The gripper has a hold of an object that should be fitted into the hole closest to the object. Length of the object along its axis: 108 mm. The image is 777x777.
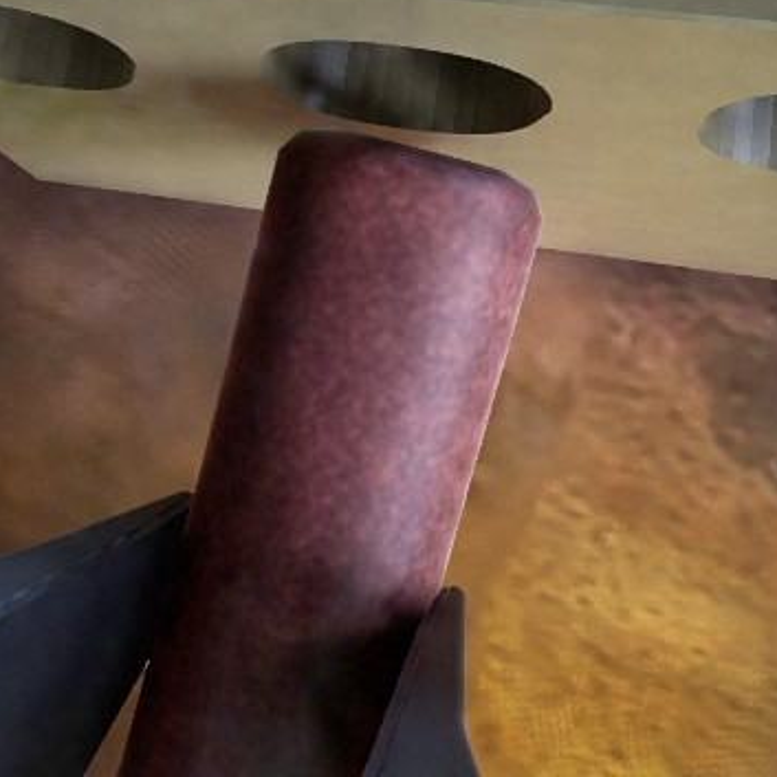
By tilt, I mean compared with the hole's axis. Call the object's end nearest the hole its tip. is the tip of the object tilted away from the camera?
no
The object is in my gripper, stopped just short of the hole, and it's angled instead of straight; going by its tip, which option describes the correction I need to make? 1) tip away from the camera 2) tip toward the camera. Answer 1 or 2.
1
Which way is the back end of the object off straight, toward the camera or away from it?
Away from the camera, by 14°.
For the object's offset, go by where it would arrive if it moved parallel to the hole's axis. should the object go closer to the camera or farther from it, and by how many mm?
closer to the camera, 3.1 mm
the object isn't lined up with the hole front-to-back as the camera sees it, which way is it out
back, away from the camera
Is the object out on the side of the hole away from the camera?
Yes
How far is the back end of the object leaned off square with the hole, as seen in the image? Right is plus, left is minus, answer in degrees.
-6°
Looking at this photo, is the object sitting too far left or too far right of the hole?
It's sitting too far right.
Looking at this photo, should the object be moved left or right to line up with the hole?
It should be moved left.
